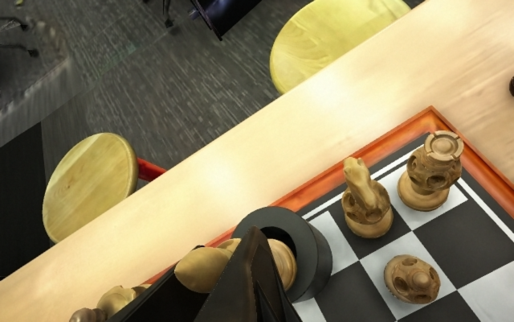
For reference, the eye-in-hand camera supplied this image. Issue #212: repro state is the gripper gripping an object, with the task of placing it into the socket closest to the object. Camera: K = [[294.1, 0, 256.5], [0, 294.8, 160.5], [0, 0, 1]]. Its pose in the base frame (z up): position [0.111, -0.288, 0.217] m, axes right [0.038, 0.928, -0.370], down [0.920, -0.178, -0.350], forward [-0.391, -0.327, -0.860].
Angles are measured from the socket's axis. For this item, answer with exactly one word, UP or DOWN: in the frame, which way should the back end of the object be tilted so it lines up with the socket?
UP
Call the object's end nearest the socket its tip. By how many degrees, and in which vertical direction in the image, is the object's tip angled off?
4° up
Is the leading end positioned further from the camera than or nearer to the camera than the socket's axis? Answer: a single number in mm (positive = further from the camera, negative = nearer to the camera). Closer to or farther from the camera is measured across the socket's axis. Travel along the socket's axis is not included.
-2.6
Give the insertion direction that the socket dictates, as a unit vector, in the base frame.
[0.00, 0.00, -1.00]
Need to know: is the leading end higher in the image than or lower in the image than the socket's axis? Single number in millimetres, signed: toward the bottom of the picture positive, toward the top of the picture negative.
6.8
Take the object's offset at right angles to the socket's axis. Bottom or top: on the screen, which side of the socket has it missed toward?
bottom
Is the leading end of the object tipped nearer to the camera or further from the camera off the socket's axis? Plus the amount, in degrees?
Further, 2°
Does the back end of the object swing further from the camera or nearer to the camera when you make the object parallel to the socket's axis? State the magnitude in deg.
Further, 2°
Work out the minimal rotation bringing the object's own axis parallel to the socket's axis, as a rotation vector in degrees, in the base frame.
[1, -4, 0]
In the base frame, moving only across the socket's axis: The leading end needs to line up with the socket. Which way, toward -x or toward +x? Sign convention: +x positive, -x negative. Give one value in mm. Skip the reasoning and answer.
-7.2
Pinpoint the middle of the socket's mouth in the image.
(270, 253)
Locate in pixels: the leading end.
(270, 266)
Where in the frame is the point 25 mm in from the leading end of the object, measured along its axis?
(254, 268)
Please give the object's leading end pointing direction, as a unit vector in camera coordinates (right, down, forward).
[0.35, 0.29, 0.89]
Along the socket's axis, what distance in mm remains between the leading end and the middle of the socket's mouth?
2.6 mm
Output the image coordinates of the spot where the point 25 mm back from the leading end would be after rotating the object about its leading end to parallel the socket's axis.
(253, 264)
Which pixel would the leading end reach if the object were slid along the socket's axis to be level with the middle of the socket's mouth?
(272, 266)
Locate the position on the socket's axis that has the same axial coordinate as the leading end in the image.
(268, 253)
